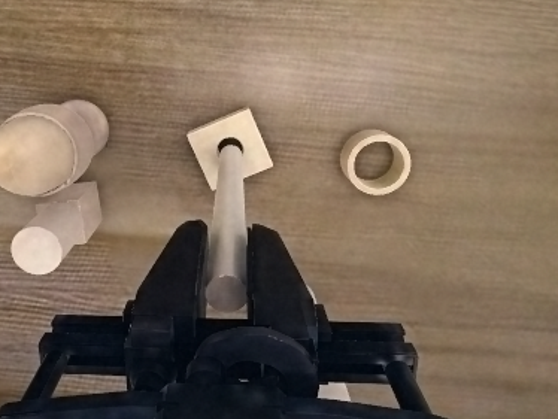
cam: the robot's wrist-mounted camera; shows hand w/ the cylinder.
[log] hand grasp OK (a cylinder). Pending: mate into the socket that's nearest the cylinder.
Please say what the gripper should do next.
Tilt the cylinder's tail end 4° to the near side, pivoting on its leading end. Shift the cylinder 3.5 mm to the near side. Then push it straight in.
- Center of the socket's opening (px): [230, 150]
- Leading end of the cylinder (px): [230, 155]
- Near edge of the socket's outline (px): [229, 137]
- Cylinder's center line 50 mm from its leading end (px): [230, 192]

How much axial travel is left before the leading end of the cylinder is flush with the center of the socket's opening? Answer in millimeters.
Unclear at this size: probably 0 to 4 mm. A closer look would help.
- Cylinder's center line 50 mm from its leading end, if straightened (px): [231, 186]
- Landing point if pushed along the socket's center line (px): [230, 155]
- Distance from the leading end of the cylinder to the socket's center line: 3.5 mm
